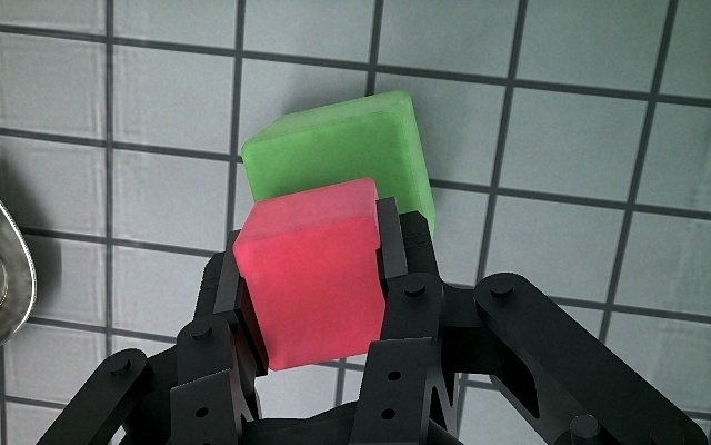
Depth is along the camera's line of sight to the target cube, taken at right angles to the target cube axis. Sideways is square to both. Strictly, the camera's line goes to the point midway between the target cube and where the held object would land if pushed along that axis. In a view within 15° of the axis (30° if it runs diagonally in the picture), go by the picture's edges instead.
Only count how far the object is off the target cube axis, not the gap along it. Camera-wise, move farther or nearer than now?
Nearer
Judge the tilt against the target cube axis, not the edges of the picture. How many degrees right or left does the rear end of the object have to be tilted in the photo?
6° left.
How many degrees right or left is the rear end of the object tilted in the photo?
6° right.
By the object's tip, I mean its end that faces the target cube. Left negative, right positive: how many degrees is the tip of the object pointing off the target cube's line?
-6°
